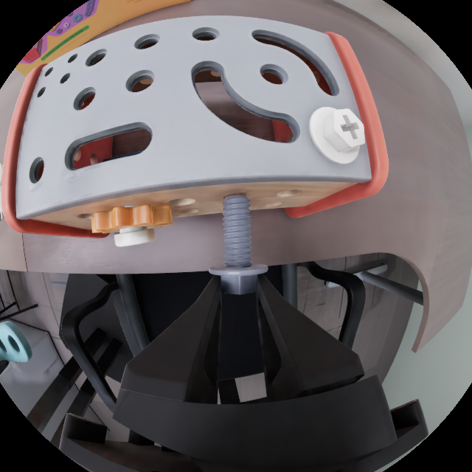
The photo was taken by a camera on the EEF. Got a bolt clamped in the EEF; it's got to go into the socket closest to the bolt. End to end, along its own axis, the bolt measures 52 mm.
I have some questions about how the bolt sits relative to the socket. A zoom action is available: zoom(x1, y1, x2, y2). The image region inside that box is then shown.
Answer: zoom(150, 140, 310, 300)
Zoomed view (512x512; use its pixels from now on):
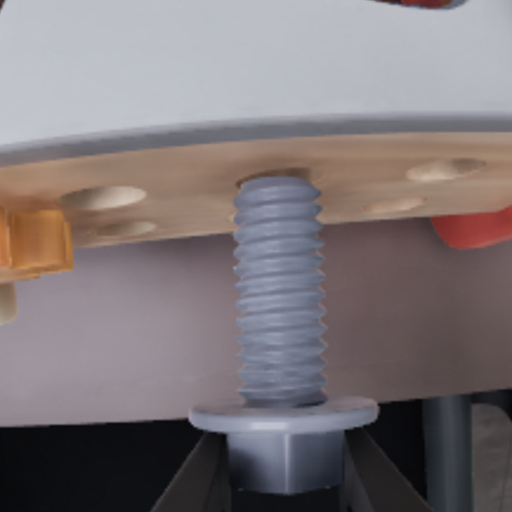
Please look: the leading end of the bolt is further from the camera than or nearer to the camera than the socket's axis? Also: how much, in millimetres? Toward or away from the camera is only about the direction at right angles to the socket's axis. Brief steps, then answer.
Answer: Leading end at (279, 185), socket at (280, 180)
Gap along the axis ≈ 3.3 mm
Pushed straight in, it lands at (277, 167)
Its miss has a component of 13.2 px nearer to the camera
Scale that way ≈ 1.35 px/mm
Offset = 13.2 / 1.35 = 9.8 mm
So: nearer, 9.8 mm
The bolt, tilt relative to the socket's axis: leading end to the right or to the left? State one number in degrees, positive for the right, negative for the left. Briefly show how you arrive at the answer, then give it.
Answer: Leading end at (279, 185)
50 mm back along its center line: (287, 467)
If it were straight, that would be at (311, 465)
The difference has a component of 24.1 px to the left
At about 5.68 px/mm, that's 24.1 / 5.68 = 4.2 mm
Its tail end leans asin(4.2 / 50) = 5° that way, so its leading end points to the right
So: +5
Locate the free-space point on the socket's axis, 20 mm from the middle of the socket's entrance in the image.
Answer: (292, 281)
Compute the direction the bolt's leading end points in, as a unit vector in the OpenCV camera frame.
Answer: [-0.03, -1.00, 0.05]
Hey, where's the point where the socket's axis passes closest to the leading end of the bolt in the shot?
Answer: (282, 196)
